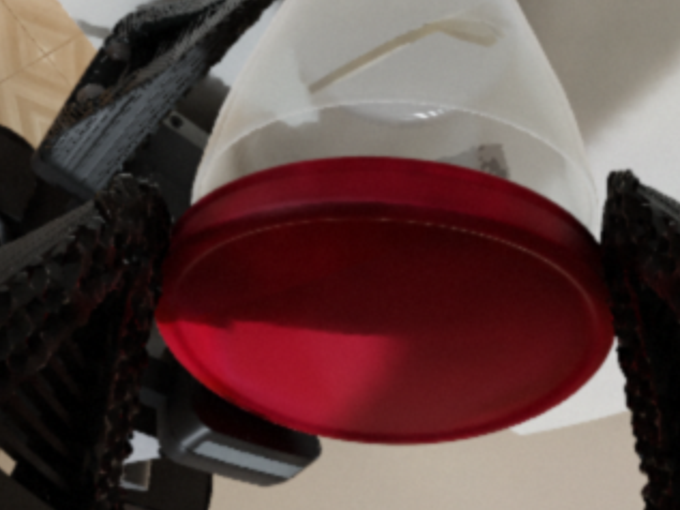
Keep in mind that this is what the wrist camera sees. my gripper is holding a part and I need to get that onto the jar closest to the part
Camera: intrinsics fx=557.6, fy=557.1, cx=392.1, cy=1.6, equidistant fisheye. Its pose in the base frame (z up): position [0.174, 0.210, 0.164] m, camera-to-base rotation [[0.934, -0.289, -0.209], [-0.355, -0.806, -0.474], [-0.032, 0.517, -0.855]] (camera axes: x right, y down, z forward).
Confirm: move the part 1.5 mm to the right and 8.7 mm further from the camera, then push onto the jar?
Not yet. That move goes the wrong way. Tilt the part's rear end 8° further from the camera, pivoting on its leading end. Shift the part 1.5 mm to the right and 8.7 mm nearer to the camera. Then slide it straight on.
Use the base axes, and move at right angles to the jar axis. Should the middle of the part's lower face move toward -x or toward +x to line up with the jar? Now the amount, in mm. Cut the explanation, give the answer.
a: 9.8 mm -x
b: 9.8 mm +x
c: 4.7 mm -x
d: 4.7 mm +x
d
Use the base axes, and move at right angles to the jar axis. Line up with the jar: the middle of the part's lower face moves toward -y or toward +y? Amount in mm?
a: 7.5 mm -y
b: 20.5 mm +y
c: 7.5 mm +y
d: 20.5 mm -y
c
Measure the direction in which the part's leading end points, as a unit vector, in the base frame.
[-0.04, -0.14, -0.99]
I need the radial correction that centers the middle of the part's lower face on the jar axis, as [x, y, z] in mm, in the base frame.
[4.7, 7.5, 0.0]
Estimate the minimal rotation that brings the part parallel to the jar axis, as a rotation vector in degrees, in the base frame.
[8, -2, 0]
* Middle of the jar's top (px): x=393, y=250
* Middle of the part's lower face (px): x=383, y=326
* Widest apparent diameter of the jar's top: 410 px
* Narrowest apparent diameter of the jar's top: 232 px
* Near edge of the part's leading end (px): x=390, y=154
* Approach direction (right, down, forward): [0.03, -0.52, 0.86]
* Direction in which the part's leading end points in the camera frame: [0.05, -0.39, 0.92]
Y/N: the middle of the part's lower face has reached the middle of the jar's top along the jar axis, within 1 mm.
No
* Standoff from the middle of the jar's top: 15.0 mm
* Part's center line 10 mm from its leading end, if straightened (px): x=381, y=366
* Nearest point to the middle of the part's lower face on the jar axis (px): x=391, y=309
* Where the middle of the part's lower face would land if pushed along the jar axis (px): x=386, y=270
